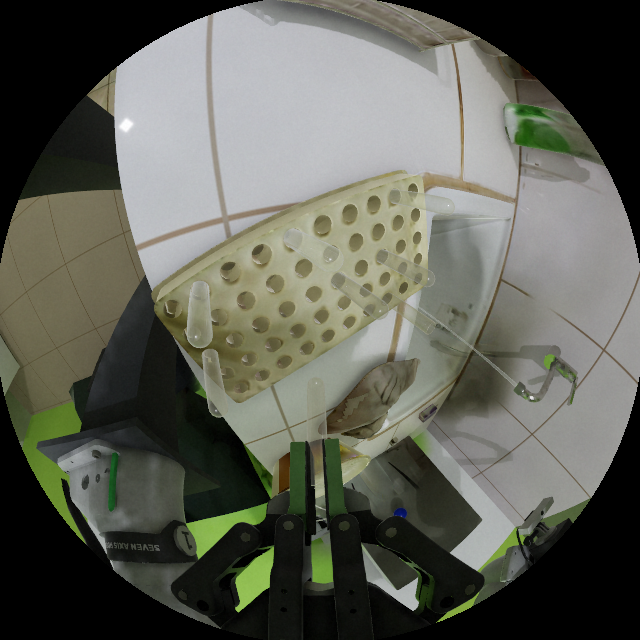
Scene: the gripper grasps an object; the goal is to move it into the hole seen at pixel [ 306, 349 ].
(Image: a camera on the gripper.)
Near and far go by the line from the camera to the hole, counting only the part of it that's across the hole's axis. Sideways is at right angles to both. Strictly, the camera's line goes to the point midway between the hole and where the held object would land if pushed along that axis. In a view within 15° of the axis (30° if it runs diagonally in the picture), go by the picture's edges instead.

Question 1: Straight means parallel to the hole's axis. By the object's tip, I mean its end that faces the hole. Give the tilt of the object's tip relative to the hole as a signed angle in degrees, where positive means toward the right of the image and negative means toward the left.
+24°
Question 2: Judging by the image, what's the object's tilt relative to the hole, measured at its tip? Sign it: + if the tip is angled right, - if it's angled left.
24°
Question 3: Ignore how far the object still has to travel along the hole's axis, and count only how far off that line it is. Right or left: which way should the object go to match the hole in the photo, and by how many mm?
Right, 6 mm
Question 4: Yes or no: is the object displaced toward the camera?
Yes
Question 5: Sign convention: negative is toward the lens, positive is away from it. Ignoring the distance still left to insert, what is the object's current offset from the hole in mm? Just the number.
-8
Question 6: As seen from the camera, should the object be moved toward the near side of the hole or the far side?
far
